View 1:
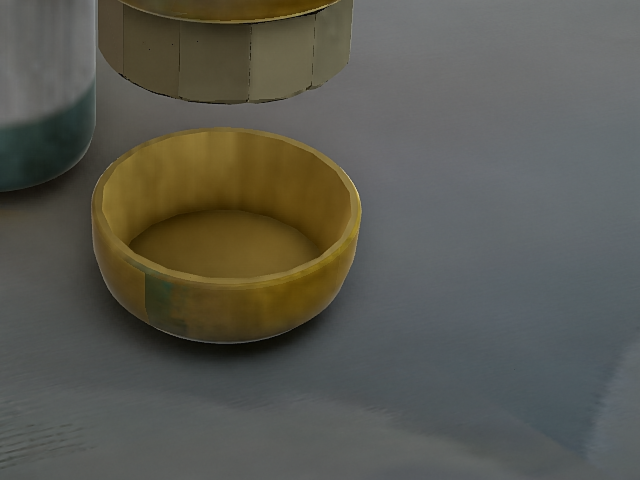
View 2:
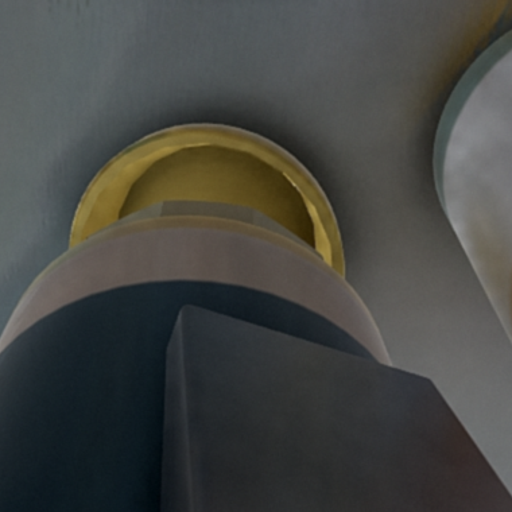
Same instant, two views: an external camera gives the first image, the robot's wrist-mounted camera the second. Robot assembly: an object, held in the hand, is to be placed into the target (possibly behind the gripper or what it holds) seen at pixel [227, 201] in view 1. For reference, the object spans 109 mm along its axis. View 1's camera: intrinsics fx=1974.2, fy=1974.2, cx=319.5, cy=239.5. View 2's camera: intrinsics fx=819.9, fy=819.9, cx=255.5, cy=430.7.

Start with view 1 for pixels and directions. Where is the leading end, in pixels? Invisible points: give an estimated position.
(226, 51)
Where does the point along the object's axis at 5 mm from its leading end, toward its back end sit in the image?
(226, 29)
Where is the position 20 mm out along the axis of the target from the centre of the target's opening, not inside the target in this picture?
(230, 128)
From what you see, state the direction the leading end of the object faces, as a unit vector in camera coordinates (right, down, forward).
[-0.05, 0.86, 0.50]
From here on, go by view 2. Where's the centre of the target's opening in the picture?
(205, 276)
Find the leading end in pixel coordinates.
(199, 345)
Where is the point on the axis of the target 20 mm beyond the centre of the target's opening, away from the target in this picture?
(192, 308)
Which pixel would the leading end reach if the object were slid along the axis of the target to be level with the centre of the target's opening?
(221, 277)
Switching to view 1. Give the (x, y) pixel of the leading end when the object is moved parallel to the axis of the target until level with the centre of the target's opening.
(220, 193)
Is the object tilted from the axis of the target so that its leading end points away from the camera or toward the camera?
Toward
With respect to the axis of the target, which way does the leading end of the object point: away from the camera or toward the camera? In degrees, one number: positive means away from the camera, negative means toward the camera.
-7
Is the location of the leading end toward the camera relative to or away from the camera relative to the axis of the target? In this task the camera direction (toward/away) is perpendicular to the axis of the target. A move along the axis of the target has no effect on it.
Away
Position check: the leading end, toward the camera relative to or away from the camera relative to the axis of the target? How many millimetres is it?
3.2 mm away
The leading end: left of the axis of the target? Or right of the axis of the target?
Left
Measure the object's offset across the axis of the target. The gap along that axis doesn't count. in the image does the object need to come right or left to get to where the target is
right
